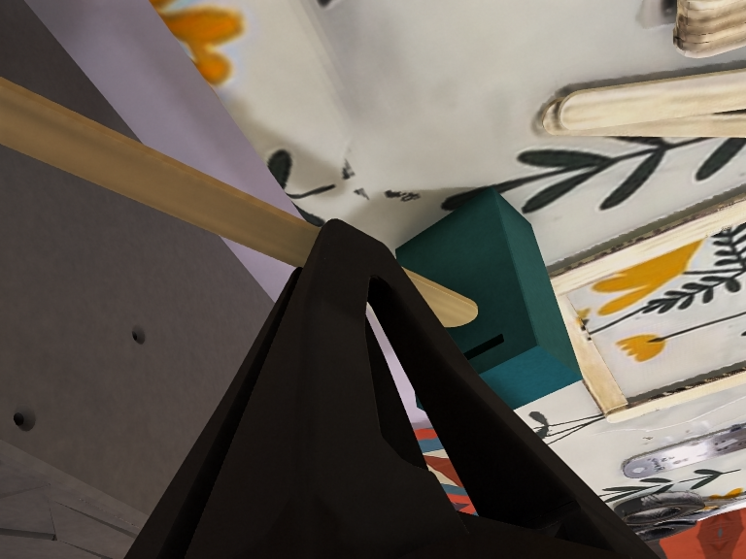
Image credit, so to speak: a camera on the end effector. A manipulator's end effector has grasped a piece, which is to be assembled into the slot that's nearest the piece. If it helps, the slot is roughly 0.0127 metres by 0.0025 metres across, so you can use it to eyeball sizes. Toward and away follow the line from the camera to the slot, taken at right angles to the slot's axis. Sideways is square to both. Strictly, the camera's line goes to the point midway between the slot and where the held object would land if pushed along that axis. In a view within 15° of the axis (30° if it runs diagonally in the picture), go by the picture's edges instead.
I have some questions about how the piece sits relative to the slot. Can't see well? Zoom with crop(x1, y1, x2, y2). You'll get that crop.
crop(390, 250, 550, 410)
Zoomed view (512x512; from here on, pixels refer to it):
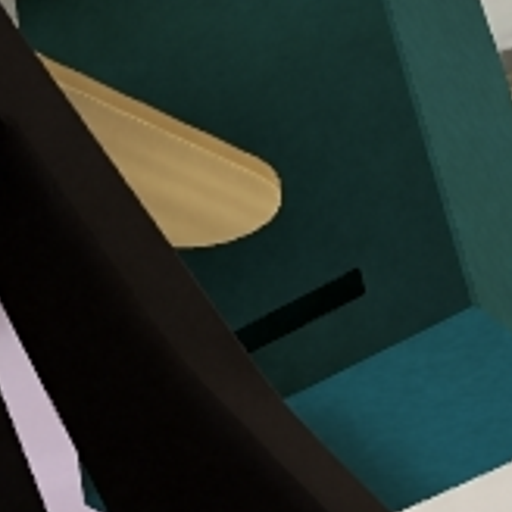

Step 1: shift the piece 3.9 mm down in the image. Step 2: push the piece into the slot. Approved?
No. Swing the piece's back end 8.1° up in the image, pivoting on its leading end. Roll it 8.4° counterclockwise, as seen from its back end. Then make that move, and slide it straight in.
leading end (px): (250, 223)
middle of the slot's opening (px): (292, 316)
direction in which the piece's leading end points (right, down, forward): [0.75, 0.33, 0.57]
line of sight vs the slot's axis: 41.6°
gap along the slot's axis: 9.9 mm
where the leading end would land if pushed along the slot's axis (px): (325, 276)
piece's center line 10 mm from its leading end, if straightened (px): (168, 165)
